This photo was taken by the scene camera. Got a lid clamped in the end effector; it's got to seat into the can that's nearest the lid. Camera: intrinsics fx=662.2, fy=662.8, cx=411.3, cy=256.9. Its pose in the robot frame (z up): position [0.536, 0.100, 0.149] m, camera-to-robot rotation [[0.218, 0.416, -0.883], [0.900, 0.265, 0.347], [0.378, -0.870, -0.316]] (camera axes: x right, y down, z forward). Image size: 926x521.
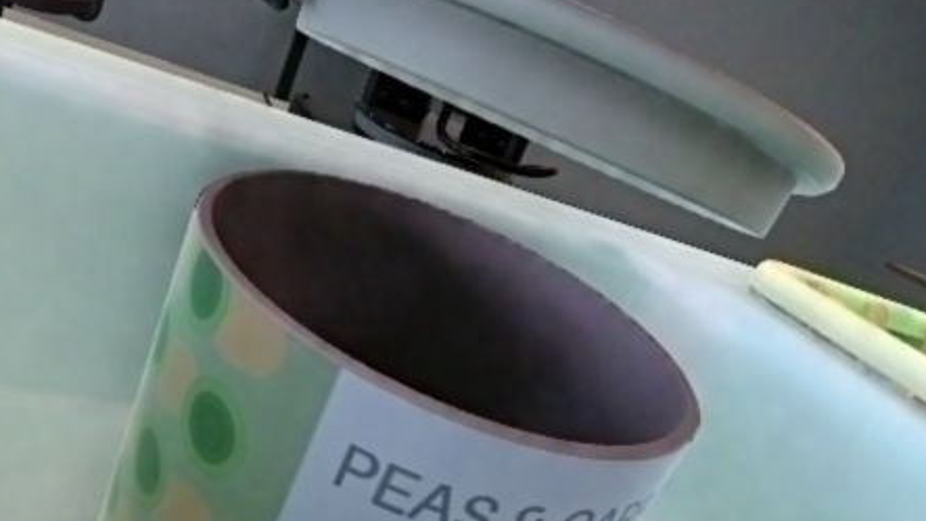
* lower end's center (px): [522, 132]
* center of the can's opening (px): [455, 277]
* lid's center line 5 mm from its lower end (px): [540, 93]
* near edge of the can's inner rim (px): [406, 385]
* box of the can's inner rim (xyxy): [213, 173, 687, 444]
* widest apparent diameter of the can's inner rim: 518 px
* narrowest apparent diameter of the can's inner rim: 174 px
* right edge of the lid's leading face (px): [747, 234]
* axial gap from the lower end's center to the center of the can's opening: 18.6 mm
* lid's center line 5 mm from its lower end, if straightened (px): [540, 93]
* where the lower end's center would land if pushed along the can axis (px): [460, 265]
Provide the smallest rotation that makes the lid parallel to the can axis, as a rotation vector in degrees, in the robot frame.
[3, 5, 0]
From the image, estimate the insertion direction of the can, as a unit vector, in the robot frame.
[0.00, 0.00, -1.00]
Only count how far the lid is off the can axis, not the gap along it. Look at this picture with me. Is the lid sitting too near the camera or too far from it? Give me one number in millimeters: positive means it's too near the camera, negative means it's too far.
-5.6 mm
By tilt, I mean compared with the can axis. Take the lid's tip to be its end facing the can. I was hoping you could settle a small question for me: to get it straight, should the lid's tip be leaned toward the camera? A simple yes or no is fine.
No
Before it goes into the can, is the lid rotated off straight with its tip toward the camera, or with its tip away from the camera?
It's rotated with its tip toward the camera.
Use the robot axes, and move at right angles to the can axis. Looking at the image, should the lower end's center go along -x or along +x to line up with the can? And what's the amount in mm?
5.1 mm +x
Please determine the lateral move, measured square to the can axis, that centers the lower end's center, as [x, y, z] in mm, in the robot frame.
[5.1, -2.3, 0.0]
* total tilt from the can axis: 6°
